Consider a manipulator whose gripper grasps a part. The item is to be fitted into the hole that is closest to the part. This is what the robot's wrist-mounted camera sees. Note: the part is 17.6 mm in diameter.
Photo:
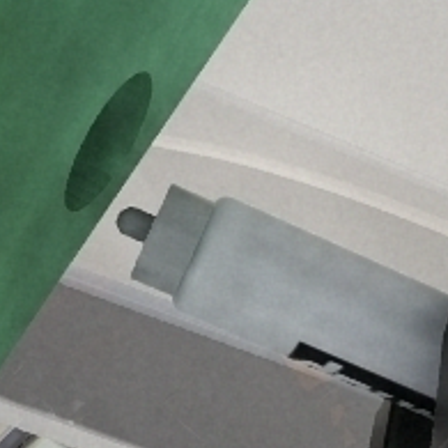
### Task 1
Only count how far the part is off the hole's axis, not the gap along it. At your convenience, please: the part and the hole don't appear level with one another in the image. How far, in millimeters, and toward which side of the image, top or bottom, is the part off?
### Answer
Toward the bottom, 8 mm

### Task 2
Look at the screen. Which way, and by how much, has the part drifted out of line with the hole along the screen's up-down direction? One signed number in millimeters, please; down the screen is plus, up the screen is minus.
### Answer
+8 mm

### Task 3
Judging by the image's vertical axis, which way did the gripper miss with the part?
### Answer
Down

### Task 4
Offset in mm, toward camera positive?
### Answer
-8 mm

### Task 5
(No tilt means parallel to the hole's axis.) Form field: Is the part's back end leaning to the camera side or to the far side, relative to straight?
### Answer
The back end leans 11° to the far side.

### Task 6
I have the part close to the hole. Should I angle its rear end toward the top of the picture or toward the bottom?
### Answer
Bottom

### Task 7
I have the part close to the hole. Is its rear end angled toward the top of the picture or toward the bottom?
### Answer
Top

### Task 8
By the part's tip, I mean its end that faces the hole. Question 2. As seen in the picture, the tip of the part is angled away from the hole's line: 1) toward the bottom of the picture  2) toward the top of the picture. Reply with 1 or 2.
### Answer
1
